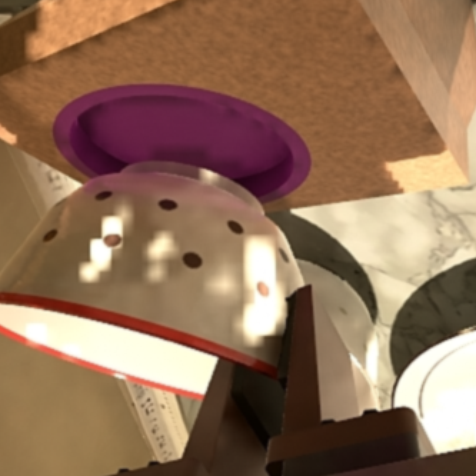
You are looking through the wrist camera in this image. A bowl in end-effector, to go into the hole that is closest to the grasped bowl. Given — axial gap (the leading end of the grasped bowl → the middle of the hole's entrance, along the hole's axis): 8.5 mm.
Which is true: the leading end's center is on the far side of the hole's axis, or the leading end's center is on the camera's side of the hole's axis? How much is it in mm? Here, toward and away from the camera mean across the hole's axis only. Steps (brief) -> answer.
Leading end at (189, 200), hole at (180, 158)
Gap along the axis ≈ 8.5 mm
Pushed straight in, it lands at (192, 179)
Its miss has a component of 18.4 px away from the camera
Scale that way ≈ 1.24 px/mm
Offset = 18.4 / 1.24 = 14.8 mm
Final answer: 14.8 mm to the far side

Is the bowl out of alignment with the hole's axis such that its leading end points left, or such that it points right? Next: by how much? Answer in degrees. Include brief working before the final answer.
Leading end at (189, 200)
50 mm back along its center line: (150, 335)
If it were straight, that would be at (170, 339)
The difference has a component of 19.8 px left
At about 3.06 px/mm, that's 19.8 / 3.06 = 6.5 mm
Its back end leans asin(6.5 / 50) = 7° that way, so its leading end points right
Final answer: 7 deg right

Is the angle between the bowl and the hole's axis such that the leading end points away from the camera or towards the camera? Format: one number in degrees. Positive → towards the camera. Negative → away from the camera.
-1

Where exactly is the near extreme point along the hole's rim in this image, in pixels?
(187, 97)

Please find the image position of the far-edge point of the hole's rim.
(175, 201)

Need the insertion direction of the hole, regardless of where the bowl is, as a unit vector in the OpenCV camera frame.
[0.14, -0.92, 0.36]

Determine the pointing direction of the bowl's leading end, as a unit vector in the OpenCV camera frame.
[0.26, -0.89, 0.37]

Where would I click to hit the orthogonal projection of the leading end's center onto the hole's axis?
(177, 181)
